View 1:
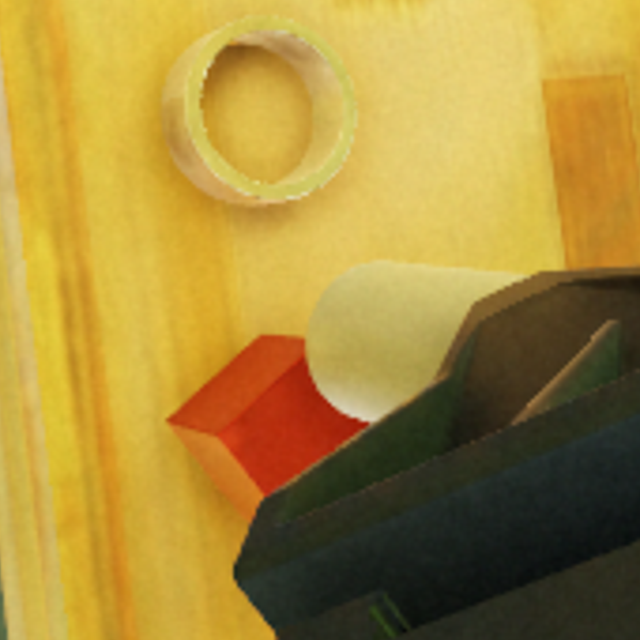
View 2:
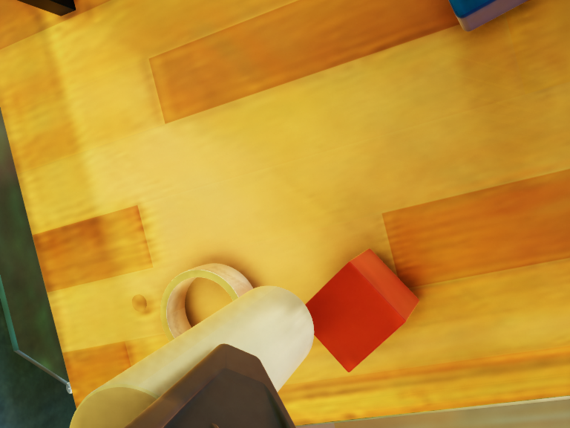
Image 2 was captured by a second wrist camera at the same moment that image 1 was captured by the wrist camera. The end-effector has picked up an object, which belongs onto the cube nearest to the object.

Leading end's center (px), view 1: (375, 339)
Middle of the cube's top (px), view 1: (314, 440)
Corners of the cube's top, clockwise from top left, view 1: (217, 436), (323, 335), (403, 444), (305, 548)
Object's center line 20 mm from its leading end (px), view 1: (430, 350)
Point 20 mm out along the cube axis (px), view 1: (363, 451)
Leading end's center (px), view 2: (272, 327)
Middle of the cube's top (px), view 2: (348, 317)
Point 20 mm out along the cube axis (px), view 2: (331, 333)
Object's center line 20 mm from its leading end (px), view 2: (251, 346)
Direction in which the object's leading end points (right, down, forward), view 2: [0.29, -0.11, 0.95]
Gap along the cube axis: 20.6 mm
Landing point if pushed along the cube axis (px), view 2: (294, 312)
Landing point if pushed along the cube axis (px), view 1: (325, 336)

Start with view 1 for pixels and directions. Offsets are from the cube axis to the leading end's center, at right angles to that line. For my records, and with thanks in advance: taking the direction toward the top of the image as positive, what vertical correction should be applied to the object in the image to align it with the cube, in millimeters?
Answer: -20.1 mm

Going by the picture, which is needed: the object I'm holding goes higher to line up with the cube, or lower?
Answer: lower

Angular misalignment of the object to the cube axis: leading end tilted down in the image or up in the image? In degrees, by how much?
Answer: Up, 4.2°

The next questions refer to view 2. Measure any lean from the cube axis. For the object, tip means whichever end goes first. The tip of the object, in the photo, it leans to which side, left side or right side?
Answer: left

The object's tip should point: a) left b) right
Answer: b
